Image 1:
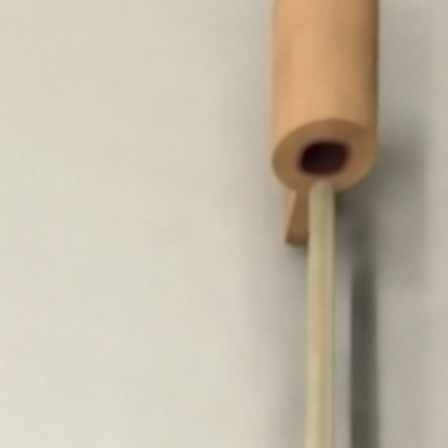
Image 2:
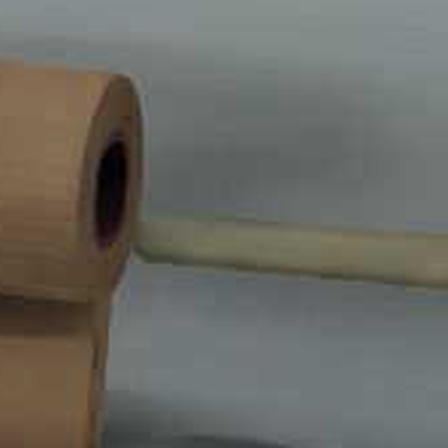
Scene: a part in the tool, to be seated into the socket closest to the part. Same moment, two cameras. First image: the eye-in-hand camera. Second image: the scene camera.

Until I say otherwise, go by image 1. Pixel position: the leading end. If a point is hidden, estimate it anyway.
[322, 186]
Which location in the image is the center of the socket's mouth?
[323, 158]
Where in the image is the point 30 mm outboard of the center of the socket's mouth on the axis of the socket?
[321, 346]
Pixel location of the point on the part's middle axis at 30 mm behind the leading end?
[320, 367]
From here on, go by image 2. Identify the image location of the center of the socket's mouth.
[111, 189]
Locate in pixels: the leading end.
[139, 236]
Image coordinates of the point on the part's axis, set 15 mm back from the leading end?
[337, 253]
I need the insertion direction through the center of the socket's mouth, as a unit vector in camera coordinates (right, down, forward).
[-0.97, -0.13, 0.20]
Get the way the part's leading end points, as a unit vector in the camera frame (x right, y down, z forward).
[-0.97, -0.10, 0.21]
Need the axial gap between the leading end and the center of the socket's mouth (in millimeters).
2 mm
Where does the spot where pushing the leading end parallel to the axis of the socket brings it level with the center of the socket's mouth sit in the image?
[111, 232]
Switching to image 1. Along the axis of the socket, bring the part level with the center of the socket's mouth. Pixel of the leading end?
[322, 173]
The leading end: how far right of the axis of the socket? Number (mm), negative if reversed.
0
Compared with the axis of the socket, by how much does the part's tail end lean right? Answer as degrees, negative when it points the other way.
0
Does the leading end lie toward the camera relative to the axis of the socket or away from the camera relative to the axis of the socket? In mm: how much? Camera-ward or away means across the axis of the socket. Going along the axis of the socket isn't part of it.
Away, 3 mm
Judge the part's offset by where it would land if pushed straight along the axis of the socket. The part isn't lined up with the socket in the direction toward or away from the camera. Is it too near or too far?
Too far
